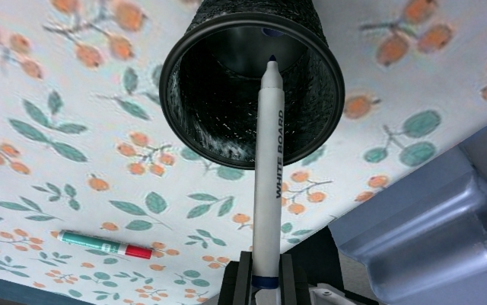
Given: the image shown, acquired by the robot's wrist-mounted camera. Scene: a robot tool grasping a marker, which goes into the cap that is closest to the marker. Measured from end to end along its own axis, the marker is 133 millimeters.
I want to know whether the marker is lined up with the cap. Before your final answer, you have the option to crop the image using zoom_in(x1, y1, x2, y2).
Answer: zoom_in(220, 0, 330, 110)
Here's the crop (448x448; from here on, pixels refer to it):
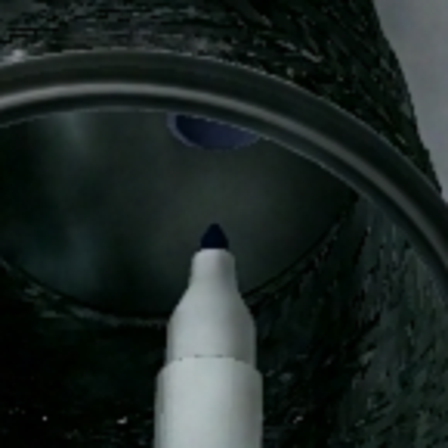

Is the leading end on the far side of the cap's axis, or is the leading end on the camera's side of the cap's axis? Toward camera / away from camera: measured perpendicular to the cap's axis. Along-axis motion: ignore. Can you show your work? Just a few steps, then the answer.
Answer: Leading end at [214, 226], cap at [219, 120]
Gap along the axis ≈ 16.4 mm
Pushed straight in, it lands at [217, 131]
Its miss has a component of 11.3 px away from the camera
Scale that way ≈ 4.08 px/mm
Offset = 11.3 / 4.08 = 2.8 mm
Answer: Far side

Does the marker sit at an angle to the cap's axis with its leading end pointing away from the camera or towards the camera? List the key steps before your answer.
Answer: Leading end at [214, 226]
30 mm back along its center line: [208, 405]
If it were straight, that would be at [208, 410]
The difference has a component of 4.7 px towards the camera
At about 2.77 px/mm, that's 4.7 / 2.77 = 1.7 mm
Its tail end leans asin(1.7 / 30) = 3° that way, so its leading end points away from the camera
Answer: Away

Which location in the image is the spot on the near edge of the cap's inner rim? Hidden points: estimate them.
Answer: [220, 90]

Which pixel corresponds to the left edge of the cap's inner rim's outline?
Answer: [174, 120]

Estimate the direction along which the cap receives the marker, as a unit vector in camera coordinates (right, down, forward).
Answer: [0.05, -0.97, 0.23]

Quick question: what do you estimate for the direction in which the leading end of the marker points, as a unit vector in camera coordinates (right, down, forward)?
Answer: [0.06, -0.96, 0.28]

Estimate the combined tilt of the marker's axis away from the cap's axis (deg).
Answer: 3 degrees
